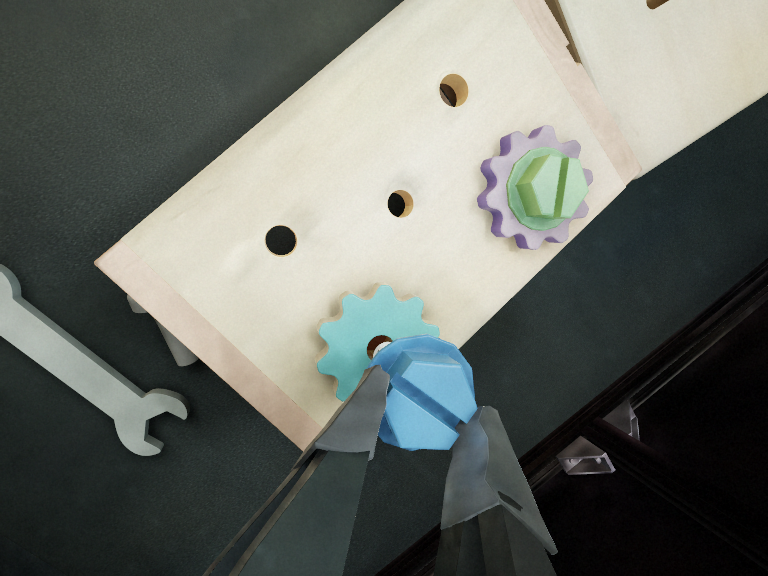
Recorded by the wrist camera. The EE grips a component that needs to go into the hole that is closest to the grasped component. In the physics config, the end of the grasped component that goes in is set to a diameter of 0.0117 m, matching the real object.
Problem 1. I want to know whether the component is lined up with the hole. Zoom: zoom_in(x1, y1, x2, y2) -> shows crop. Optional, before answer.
zoom_in(340, 320, 440, 420)
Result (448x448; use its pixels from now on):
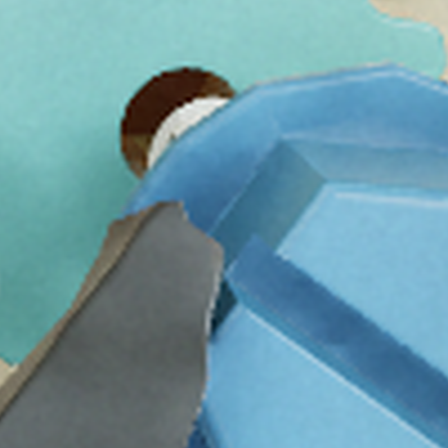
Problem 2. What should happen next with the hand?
Swing the component's rear end 2.6° right and 3.6° down in the image, pivoting on its leading end. Move the component 1.4 mm left and 1.1 mm up in the image. Then guide it straight in.
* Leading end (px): (206, 152)
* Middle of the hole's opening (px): (183, 131)
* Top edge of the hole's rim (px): (183, 67)
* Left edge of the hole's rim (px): (119, 136)
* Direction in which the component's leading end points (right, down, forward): [-0.20, -0.07, 0.98]
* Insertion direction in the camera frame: [-0.25, -0.14, 0.96]
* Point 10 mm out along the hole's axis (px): (211, 163)
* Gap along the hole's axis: 3.3 mm
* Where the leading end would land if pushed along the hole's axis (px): (197, 142)
